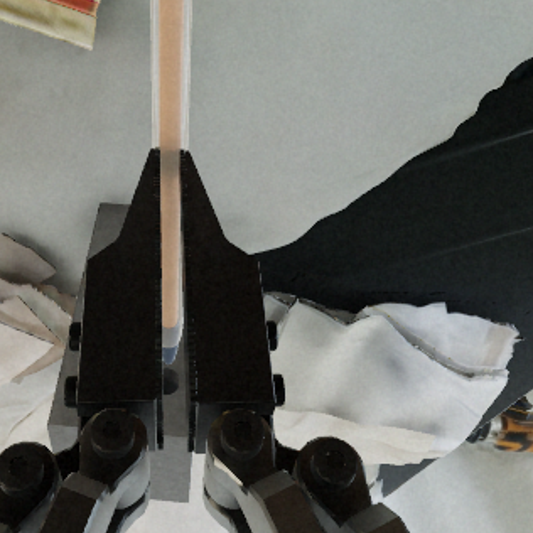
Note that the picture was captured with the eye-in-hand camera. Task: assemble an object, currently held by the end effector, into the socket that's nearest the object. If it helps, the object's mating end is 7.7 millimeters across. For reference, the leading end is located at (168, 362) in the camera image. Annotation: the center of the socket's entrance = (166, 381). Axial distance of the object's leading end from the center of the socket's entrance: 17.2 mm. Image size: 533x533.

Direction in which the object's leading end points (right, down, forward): [-0.03, 0.80, 0.60]
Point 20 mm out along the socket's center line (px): (166, 345)
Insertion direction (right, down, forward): [-0.04, 0.74, 0.67]
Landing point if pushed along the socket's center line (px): (167, 392)
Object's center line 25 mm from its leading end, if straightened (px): (169, 312)
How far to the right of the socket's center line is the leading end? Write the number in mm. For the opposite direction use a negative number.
0.6
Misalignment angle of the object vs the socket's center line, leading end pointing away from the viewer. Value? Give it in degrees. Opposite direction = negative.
-5.4
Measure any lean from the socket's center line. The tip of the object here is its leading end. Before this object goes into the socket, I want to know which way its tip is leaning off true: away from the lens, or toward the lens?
Toward the lens
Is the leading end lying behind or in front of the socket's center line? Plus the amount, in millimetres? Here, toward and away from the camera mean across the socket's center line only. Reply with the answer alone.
3.6 mm in front
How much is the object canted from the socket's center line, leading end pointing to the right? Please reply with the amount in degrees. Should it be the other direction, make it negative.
0.3
